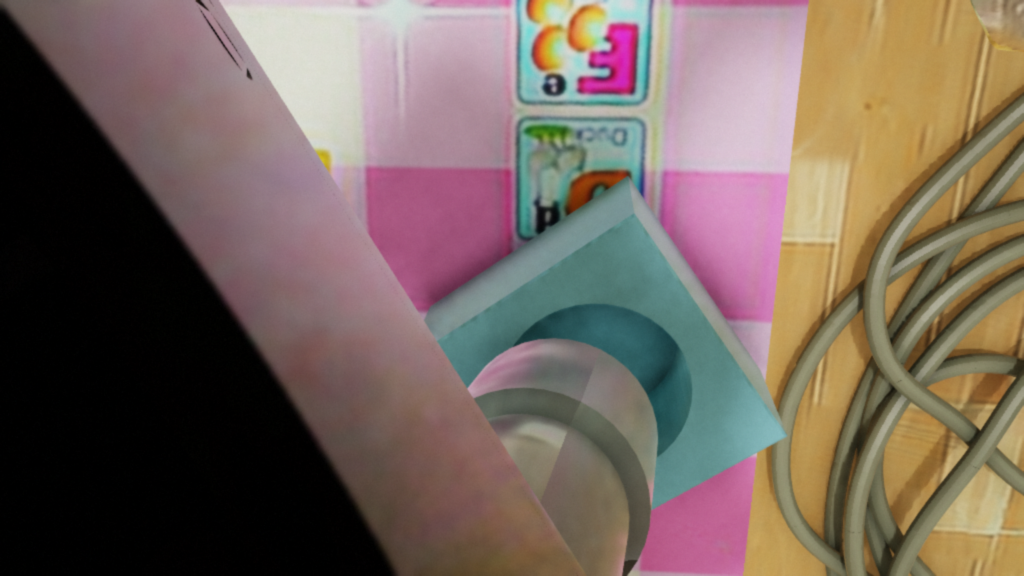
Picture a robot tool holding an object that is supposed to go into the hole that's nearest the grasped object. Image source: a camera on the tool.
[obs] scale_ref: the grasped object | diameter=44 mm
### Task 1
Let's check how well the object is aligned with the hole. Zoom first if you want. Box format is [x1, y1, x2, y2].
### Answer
[390, 86, 880, 576]
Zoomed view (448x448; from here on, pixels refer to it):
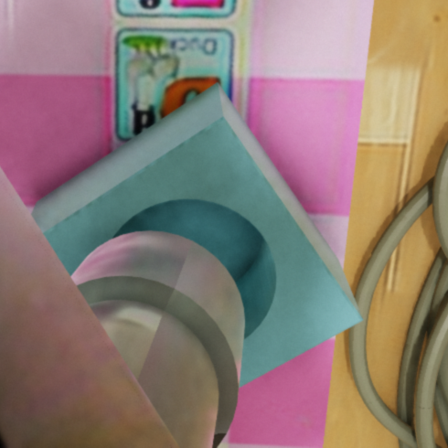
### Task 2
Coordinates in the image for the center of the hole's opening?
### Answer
(187, 280)
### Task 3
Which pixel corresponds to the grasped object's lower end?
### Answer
(153, 318)
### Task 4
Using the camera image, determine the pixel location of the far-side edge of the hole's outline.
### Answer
(184, 356)
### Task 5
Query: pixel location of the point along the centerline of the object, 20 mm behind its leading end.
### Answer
(140, 350)
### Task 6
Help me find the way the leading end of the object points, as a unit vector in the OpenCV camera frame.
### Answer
[0.19, -0.19, 0.96]
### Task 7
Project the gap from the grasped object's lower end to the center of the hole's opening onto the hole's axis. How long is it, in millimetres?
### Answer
24.7 mm
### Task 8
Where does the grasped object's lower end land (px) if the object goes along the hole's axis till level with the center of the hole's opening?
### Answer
(156, 274)
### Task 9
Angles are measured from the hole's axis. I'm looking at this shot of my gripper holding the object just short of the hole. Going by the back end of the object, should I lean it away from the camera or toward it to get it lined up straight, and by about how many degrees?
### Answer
Away from the camera, 8°
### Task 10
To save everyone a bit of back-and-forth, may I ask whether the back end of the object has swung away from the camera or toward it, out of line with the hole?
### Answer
Toward
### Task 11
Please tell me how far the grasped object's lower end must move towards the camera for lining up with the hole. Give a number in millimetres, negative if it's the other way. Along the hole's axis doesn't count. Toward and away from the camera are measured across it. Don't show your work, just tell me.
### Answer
-1.5
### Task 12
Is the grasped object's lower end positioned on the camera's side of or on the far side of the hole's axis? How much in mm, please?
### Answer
1.5 mm to the camera's side
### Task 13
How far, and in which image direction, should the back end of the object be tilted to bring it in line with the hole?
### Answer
6° to the right
